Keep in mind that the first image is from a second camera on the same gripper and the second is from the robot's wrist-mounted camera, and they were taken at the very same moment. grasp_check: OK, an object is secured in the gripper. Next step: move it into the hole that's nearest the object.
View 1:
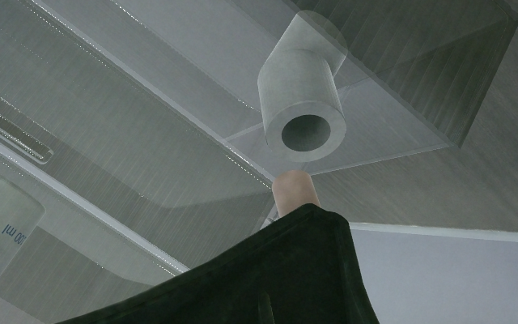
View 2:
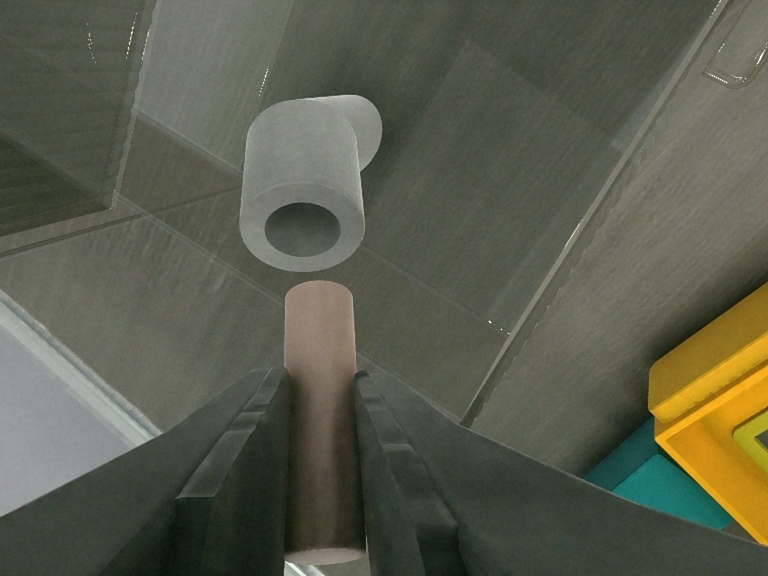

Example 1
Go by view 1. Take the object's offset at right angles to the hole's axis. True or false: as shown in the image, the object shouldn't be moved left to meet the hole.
True
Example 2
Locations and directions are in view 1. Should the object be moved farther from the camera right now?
Yes
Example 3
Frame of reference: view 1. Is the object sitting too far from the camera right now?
No
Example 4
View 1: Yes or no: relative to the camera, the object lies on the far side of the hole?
No
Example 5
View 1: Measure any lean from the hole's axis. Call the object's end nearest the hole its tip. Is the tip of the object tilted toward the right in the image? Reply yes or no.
no
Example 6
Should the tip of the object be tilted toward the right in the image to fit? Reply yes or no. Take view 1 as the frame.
yes
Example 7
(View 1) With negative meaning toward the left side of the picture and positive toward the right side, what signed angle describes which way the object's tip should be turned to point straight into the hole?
+5.5°
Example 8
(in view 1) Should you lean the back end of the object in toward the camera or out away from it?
toward
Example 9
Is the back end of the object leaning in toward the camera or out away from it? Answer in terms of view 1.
away
